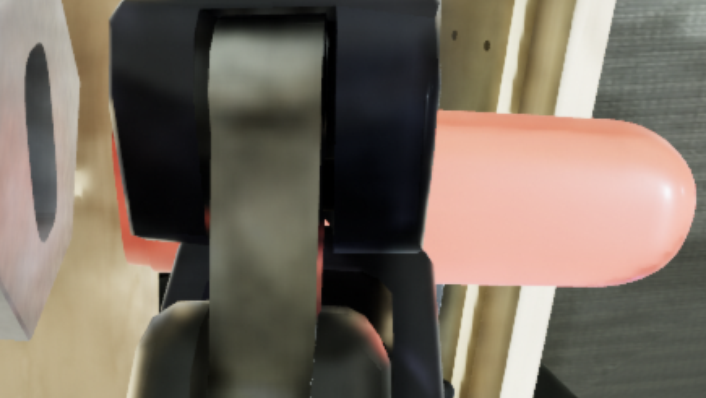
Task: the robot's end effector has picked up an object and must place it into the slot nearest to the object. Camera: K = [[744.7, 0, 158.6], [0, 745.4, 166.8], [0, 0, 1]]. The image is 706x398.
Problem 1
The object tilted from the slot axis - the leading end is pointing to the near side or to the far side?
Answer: far side

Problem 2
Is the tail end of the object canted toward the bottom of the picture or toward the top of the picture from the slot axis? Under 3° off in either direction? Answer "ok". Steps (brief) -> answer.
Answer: Leading end at (127, 187)
50 mm back along its center line: (340, 195)
If it were straight, that would be at (338, 196)
The difference has a component of 1.6 px toward the top of the picture
At about 4.34 px/mm, that's 1.6 / 4.34 = 0.4 mm
Its tail end leans asin(0.4 / 50) = 0° that way
Answer: ok

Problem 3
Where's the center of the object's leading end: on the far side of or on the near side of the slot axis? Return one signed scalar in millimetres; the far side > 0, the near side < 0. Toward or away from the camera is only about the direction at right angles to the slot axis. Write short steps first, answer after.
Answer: Leading end at (127, 187), slot at (42, 145)
Gap along the axis ≈ 15.5 mm
Pushed straight in, it lands at (64, 185)
Its miss has a component of 23.8 px to the far side
Scale that way ≈ 1.04 px/mm
Offset = 23.8 / 1.04 = 22.9 mm
Answer: 22.9

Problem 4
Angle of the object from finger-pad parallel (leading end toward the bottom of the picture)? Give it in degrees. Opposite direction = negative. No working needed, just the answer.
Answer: 0
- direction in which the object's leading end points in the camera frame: [-0.97, -0.03, 0.25]
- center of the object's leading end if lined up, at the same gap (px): (114, 148)
